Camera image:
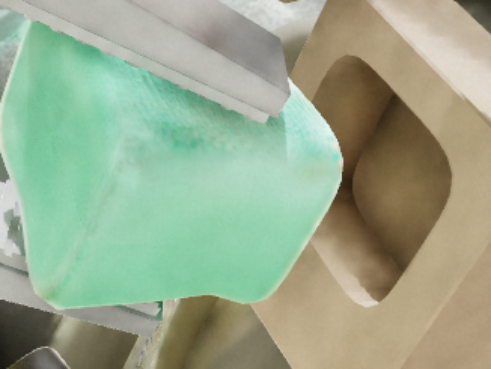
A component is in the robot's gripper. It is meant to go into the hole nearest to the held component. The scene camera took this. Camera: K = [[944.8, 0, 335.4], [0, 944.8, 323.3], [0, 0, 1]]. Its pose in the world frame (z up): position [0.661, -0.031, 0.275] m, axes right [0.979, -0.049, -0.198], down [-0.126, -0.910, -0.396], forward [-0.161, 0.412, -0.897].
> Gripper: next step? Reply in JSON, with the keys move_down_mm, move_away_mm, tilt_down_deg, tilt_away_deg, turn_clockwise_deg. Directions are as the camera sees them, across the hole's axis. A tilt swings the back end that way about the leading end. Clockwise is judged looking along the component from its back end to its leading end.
{"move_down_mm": 0.9, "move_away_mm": -1.4, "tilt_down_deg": 1, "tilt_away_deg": 5, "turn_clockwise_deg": 0}
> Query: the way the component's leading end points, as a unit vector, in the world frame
[0.56, 0.31, -0.77]
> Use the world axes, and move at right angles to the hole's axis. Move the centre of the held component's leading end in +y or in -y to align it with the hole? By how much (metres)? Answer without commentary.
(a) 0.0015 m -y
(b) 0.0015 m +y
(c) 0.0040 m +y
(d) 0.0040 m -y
a
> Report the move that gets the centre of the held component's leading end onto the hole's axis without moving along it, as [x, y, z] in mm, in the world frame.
[0.8, -1.5, 0.2]
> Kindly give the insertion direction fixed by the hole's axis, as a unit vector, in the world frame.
[0.63, 0.28, -0.73]
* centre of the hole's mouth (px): (356, 180)
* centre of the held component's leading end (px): (243, 166)
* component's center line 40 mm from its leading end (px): (62, 148)
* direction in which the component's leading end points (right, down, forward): [0.68, -0.05, 0.73]
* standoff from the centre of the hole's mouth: 0.0294 m
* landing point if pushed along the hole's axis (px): (352, 175)
